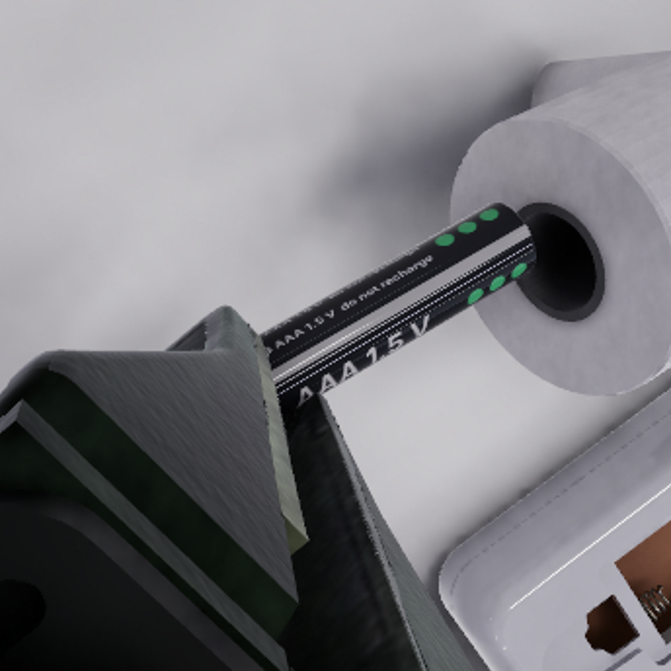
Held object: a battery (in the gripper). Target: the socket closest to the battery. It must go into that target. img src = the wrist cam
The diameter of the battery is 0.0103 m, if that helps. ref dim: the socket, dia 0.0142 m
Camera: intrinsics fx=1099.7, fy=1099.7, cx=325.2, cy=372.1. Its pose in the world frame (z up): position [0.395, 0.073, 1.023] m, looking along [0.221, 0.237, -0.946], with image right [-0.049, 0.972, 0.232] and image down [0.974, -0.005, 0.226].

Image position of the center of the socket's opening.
(553,263)

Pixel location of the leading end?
(513,235)

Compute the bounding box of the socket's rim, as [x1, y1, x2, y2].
[514, 213, 595, 311]

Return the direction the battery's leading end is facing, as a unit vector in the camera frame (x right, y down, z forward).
[0.83, -0.49, 0.26]

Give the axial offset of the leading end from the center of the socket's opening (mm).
5.8 mm

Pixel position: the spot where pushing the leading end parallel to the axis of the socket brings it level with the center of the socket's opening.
(543,220)

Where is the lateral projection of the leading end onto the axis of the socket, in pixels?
(524,278)

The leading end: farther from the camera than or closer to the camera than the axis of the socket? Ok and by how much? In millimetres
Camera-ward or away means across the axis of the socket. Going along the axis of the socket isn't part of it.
closer, 2.1 mm

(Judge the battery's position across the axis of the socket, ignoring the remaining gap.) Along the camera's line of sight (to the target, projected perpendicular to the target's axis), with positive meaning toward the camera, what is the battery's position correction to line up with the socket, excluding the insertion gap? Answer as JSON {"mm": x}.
{"mm": -2.1}

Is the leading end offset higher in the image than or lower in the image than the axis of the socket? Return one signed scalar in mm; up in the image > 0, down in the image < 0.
5.8

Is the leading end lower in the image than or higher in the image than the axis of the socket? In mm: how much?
higher, 5.8 mm

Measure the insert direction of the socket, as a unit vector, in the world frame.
[-0.33, 0.86, -0.39]

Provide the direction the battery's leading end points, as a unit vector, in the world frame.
[-0.46, 0.87, -0.16]

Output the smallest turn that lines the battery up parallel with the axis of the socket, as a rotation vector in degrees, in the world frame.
[-11, -7, -6]

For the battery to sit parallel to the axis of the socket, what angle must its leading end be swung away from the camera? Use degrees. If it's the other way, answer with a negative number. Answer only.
15

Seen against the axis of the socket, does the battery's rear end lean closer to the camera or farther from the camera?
farther

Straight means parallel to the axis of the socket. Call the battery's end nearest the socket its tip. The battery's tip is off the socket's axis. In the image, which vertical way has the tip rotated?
Up

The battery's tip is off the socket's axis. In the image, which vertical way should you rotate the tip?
Down

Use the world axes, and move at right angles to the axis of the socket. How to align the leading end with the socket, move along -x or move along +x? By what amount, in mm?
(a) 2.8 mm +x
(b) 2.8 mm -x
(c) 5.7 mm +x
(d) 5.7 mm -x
c
